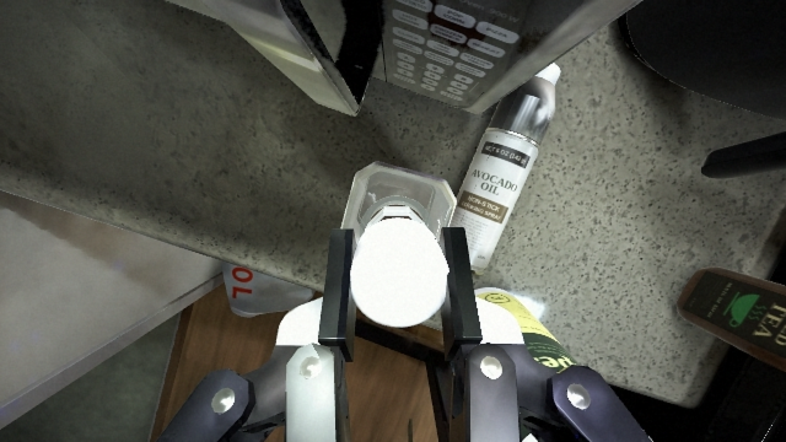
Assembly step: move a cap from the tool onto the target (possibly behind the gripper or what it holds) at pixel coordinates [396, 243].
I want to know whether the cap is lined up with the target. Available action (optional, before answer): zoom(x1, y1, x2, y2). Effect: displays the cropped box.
zoom(330, 180, 470, 320)
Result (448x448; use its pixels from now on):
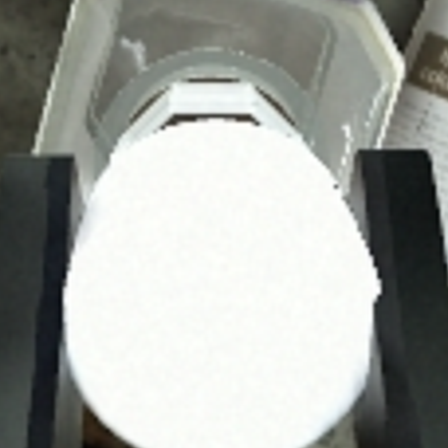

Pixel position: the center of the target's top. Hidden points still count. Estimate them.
(211, 203)

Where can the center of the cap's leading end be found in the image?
(215, 255)

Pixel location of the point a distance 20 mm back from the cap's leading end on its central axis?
(221, 327)

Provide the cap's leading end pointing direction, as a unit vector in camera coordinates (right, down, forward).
[-0.01, -0.22, 0.98]

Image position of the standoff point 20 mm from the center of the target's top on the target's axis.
(212, 247)

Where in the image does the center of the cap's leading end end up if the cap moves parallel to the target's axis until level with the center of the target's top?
(214, 235)

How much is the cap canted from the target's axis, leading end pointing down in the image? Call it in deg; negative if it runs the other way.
-4

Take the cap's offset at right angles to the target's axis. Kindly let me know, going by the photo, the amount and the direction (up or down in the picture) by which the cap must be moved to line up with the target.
Up, 4.0 mm

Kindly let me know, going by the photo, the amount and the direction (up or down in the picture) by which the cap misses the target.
Down, 4.0 mm
